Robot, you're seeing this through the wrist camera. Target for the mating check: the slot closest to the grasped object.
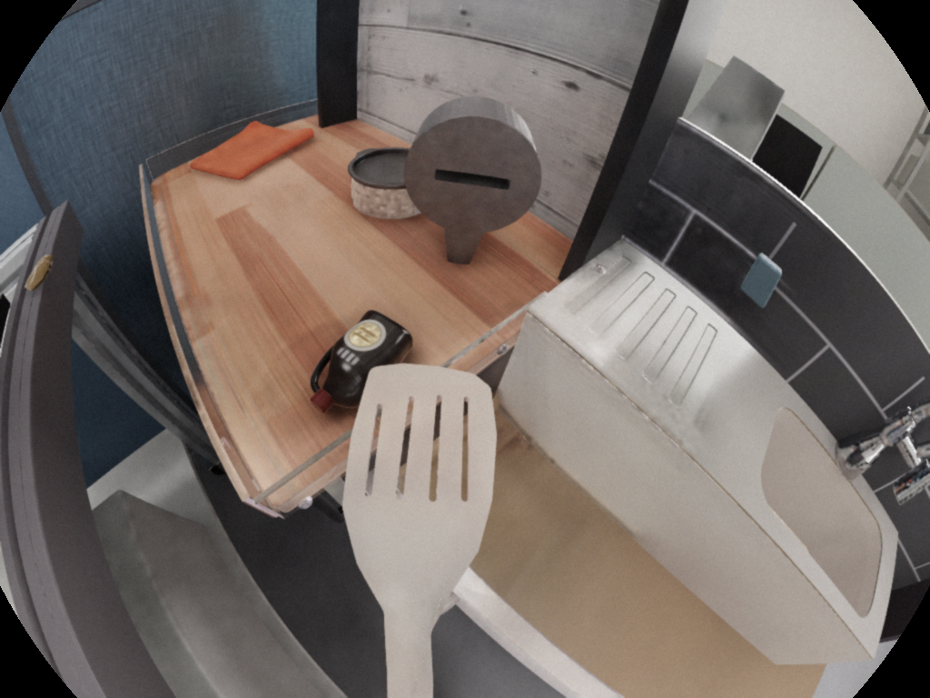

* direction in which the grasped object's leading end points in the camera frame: [-0.01, -0.69, 0.72]
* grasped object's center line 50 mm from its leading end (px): [420, 542]
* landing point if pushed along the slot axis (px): [455, 177]
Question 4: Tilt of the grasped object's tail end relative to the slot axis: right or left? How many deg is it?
right, 2 degrees
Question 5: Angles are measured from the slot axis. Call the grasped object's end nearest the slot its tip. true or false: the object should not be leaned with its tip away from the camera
true
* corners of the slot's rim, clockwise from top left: [435, 169], [511, 179], [508, 190], [434, 180]
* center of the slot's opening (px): [472, 179]
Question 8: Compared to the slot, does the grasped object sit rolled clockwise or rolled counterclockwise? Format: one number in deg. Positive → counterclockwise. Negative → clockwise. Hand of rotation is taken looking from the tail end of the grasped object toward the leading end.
-1
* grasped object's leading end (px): [431, 367]
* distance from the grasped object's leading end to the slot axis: 0.0087 m
